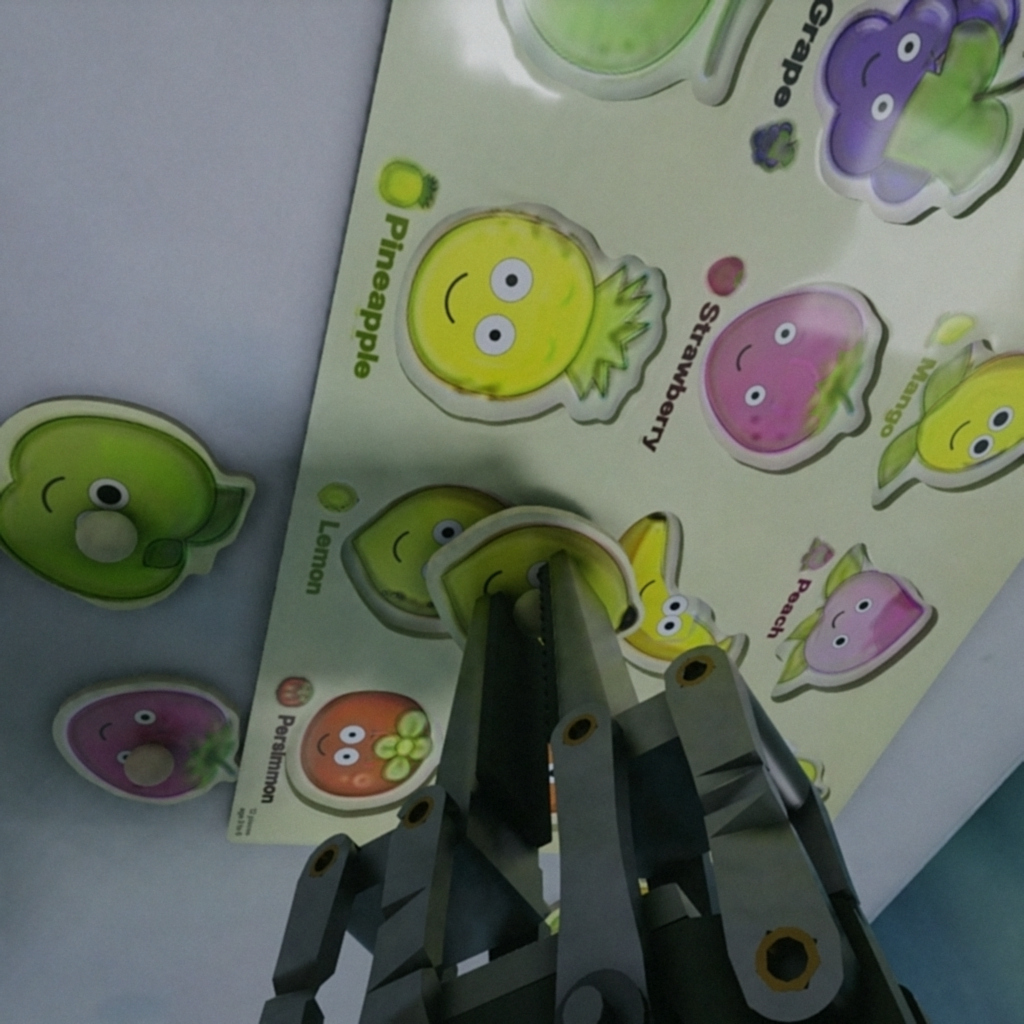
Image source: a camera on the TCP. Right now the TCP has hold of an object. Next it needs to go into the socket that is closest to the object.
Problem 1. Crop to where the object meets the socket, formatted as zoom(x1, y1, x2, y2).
zoom(140, 270, 740, 870)
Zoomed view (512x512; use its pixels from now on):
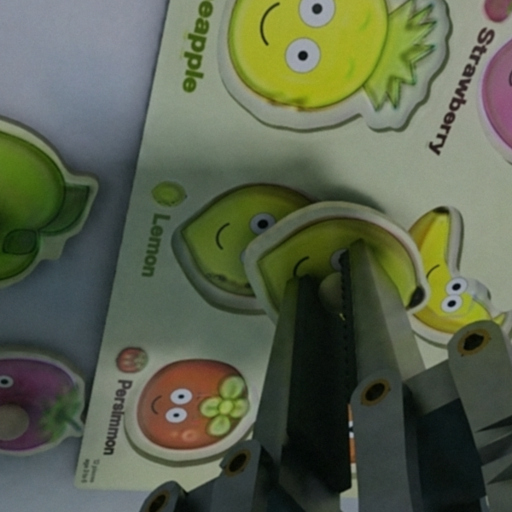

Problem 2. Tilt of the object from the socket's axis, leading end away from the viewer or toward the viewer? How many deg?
away, 4.5°

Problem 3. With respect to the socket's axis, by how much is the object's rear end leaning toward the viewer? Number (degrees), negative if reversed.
4.5

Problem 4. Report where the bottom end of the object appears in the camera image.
(338, 274)

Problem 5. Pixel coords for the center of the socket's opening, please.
(265, 253)

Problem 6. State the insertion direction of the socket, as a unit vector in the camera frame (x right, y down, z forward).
[-0.18, -0.51, 0.84]

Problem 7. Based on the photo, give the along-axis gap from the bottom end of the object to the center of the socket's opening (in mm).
16.0 mm

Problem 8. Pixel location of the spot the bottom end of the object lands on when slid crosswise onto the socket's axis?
(271, 284)

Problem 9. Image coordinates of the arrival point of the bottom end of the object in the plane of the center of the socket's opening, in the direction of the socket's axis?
(328, 244)

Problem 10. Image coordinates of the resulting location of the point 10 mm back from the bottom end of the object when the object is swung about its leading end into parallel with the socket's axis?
(345, 295)
